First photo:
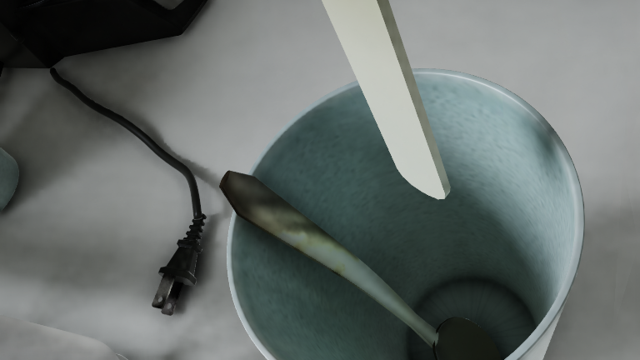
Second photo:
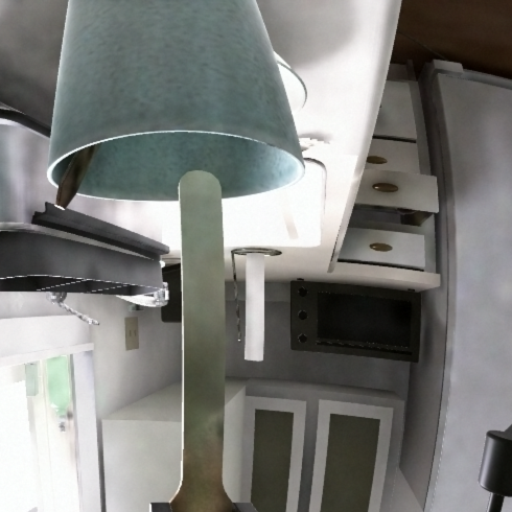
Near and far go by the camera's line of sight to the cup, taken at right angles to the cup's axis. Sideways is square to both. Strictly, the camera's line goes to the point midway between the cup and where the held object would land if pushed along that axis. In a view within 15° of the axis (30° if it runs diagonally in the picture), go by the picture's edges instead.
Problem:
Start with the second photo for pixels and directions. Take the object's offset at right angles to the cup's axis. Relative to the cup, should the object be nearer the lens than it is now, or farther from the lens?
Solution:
Farther
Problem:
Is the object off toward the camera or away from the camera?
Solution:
toward the camera
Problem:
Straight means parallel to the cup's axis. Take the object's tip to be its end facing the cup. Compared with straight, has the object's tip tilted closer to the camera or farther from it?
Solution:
Farther from the camera.
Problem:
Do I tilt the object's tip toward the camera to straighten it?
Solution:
Yes.
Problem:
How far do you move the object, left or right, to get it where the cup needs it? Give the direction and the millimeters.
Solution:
7.7 mm left
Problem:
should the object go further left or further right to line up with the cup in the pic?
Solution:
further left
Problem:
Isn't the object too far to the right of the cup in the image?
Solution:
Yes
